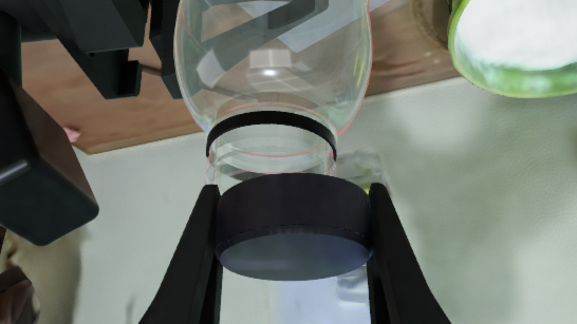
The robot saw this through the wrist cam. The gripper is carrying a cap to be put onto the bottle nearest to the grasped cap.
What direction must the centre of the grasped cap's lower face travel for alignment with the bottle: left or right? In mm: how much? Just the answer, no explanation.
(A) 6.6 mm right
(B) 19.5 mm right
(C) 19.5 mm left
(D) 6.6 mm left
D
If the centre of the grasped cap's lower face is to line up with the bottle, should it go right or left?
Left
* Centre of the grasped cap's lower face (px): (294, 207)
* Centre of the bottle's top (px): (270, 197)
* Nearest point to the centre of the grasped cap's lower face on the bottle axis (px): (269, 228)
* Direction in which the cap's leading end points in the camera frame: [-0.05, -0.88, 0.48]
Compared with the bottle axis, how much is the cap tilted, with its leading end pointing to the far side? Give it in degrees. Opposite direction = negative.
1
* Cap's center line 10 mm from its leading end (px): (295, 244)
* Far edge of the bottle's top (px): (271, 220)
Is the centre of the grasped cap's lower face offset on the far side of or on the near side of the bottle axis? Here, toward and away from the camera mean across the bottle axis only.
Near side
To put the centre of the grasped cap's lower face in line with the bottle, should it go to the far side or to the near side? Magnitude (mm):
Far side, 14.9 mm
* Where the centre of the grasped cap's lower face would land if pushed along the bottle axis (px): (295, 174)
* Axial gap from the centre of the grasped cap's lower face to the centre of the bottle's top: 9.6 mm
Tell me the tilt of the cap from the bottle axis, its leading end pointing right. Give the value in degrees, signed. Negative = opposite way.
-1
